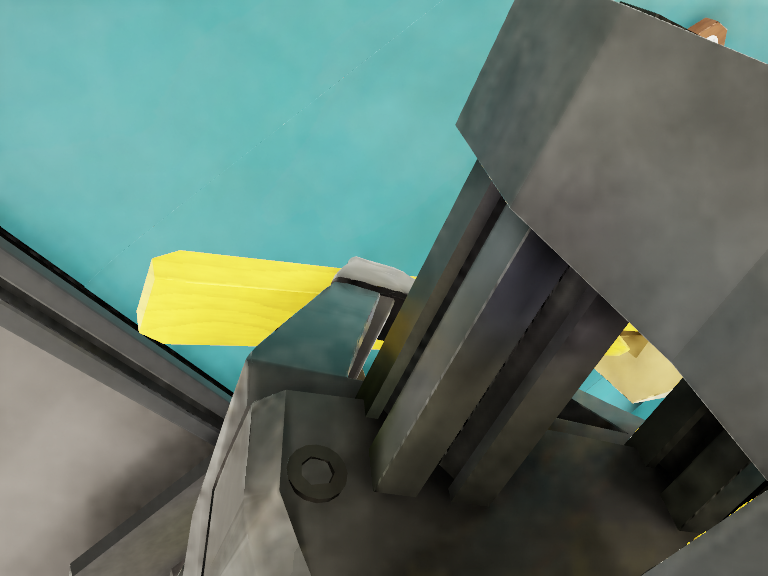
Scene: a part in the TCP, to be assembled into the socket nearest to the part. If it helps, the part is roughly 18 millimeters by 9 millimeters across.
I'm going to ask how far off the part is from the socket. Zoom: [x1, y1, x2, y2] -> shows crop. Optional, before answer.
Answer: [578, 220, 768, 410]
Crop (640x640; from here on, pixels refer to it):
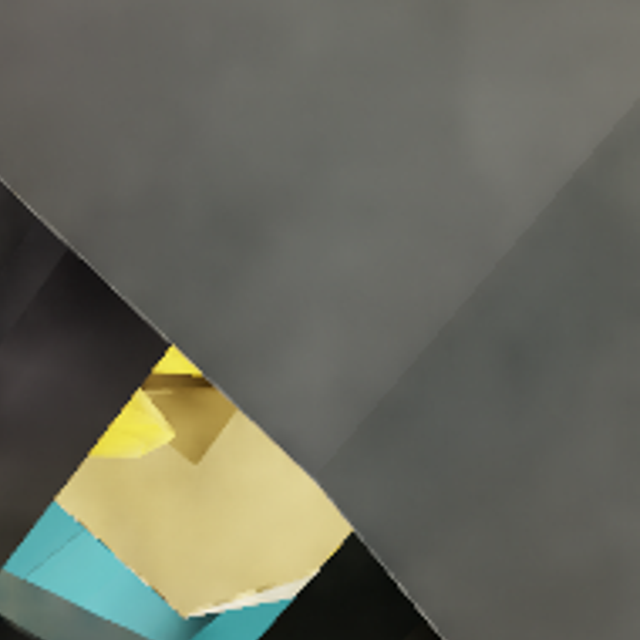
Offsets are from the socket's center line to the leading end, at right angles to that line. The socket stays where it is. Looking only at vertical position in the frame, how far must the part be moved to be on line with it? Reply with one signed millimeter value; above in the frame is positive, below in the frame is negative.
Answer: +1.6 mm
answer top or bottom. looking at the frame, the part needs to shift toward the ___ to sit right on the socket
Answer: top
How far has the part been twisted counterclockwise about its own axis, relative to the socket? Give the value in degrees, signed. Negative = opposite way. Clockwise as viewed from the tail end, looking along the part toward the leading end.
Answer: -10.3
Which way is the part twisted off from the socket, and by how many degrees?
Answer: Clockwise, 10.3°
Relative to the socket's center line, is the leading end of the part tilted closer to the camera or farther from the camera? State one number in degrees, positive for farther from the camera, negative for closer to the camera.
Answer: -4.4
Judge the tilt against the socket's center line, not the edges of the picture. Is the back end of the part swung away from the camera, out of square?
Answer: Yes
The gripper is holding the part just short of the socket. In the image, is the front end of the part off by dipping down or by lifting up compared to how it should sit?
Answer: down
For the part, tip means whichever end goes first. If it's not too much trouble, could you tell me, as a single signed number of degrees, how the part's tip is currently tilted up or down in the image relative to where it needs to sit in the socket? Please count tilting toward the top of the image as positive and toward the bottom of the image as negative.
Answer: -3.6°
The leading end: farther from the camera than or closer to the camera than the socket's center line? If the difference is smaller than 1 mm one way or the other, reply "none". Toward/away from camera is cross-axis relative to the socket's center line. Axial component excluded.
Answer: closer
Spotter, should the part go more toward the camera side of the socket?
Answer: No
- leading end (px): [198, 369]
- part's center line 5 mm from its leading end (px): [169, 367]
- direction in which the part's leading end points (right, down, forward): [0.83, 0.08, 0.55]
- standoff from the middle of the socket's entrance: 0.0173 m
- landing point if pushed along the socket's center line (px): [282, 366]
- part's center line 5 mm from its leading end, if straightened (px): [172, 370]
